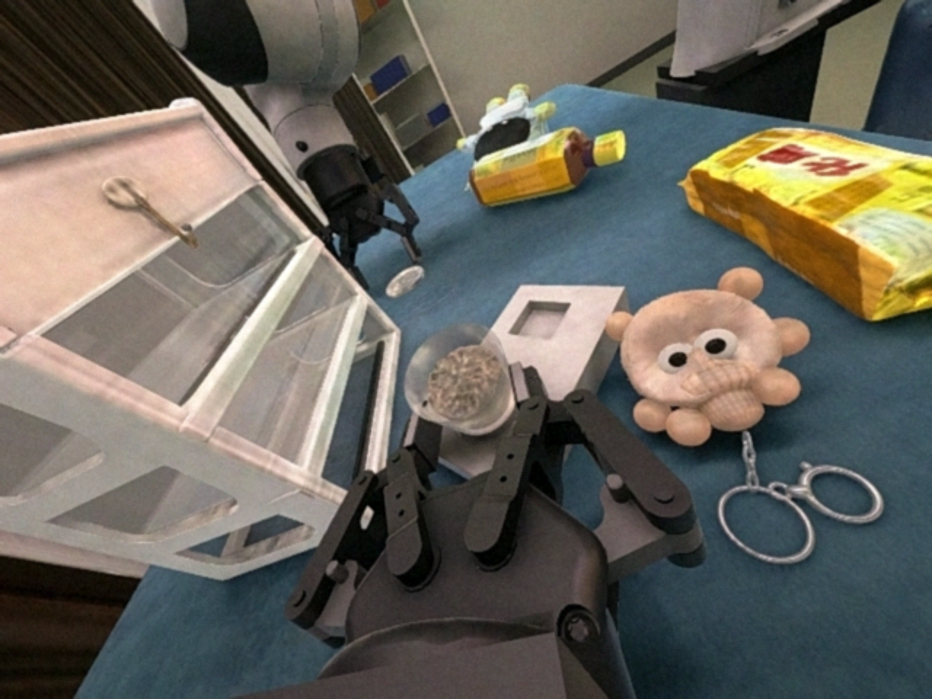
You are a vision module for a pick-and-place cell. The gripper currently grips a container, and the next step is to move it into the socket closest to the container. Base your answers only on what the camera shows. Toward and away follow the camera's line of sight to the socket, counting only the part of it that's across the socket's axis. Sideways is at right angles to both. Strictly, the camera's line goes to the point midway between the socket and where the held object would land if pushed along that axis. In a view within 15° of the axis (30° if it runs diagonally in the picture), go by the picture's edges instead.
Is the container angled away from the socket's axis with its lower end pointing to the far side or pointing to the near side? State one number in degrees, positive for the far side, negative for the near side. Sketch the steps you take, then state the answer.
Lower end at [480, 398]
30 mm back along its center line: [459, 376]
If it were straight, that would be at [458, 369]
The difference has a component of 5.7 px to the near side
At about 1.16 px/mm, that's 5.7 / 1.16 = 4.9 mm
Its rear end leans asin(4.9 / 30) = 9° that way, so its lower end points to the far side
Final answer: +9
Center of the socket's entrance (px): [485, 404]
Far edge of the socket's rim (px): [468, 383]
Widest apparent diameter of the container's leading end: 76 px
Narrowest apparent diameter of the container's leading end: 63 px
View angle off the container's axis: 34°
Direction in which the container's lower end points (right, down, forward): [0.43, 0.52, 0.74]
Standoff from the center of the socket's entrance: 7.3 mm
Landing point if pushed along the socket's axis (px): [485, 404]
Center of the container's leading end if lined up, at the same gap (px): [480, 398]
